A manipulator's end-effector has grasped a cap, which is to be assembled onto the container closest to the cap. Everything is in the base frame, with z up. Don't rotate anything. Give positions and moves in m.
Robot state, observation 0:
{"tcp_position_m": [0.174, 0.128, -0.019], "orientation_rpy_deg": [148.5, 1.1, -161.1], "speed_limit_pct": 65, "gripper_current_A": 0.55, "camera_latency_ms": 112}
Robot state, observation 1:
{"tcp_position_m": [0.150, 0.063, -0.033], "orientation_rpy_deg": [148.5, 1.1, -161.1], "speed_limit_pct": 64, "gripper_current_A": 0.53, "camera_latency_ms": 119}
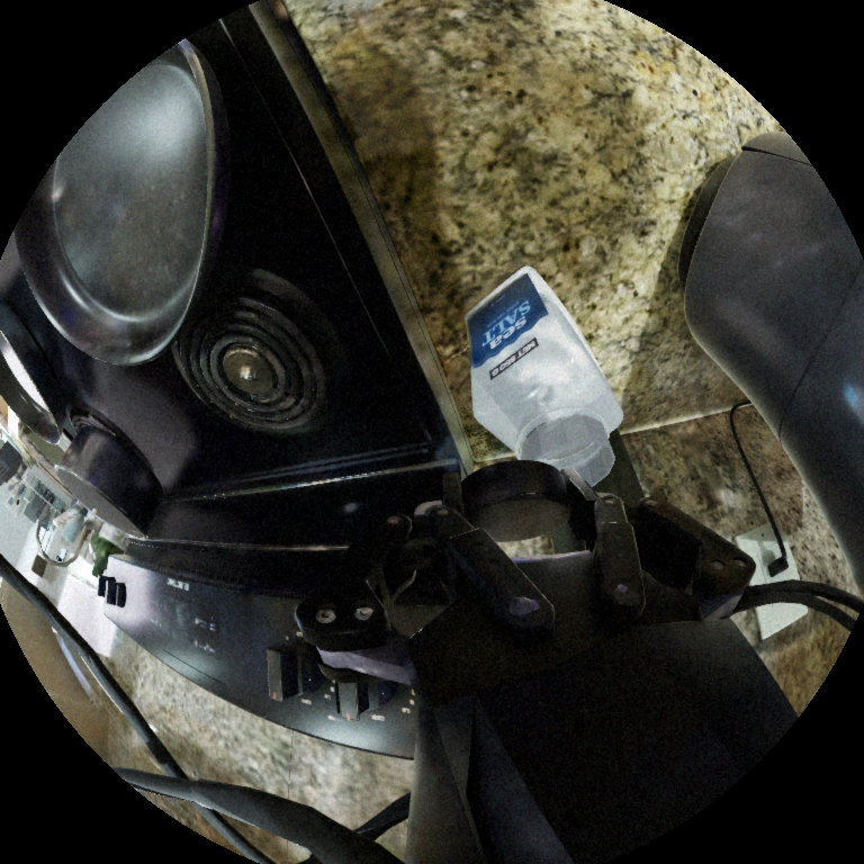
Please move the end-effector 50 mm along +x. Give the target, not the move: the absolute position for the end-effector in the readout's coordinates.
[0.200, 0.063, -0.033]
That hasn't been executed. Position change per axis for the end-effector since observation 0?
[-0.024, -0.065, -0.014]
